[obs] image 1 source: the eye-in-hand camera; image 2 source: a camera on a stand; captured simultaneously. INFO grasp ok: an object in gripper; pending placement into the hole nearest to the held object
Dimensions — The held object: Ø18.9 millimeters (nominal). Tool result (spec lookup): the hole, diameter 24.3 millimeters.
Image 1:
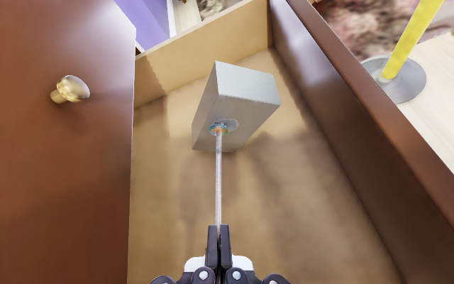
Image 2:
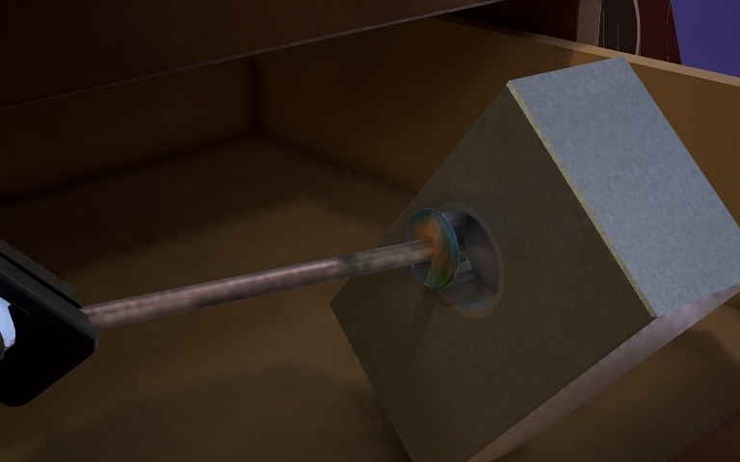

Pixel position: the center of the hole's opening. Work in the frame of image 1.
(224, 125)

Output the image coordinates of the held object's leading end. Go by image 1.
(218, 129)

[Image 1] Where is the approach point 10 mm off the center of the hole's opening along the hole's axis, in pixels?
(225, 134)

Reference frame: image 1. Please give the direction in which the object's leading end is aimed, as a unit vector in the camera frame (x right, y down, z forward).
[-0.01, -0.88, 0.47]

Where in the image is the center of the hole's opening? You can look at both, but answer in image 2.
(462, 260)

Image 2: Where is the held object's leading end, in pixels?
(435, 248)

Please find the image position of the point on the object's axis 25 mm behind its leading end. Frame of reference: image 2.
(343, 266)

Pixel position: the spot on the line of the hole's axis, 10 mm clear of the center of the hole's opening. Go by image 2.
(429, 271)

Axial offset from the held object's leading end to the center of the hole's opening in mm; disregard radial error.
3 mm

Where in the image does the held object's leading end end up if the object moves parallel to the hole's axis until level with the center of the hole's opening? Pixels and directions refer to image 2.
(446, 244)

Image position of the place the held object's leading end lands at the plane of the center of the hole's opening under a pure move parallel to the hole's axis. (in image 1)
(218, 126)

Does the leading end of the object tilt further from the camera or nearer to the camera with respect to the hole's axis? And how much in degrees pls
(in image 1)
further, 2 degrees

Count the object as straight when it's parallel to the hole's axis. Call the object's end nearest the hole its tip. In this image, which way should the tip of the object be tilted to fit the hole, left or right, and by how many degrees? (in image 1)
Left, 5 degrees

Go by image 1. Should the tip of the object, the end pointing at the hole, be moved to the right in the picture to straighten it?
No

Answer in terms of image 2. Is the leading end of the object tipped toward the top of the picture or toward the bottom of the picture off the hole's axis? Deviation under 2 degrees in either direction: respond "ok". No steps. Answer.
down

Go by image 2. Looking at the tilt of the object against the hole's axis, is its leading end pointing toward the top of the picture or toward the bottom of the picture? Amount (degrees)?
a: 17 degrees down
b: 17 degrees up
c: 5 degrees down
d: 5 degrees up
c

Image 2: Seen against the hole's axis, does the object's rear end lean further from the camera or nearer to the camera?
further

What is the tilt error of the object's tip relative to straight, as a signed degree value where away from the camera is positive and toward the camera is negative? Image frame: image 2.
-2°
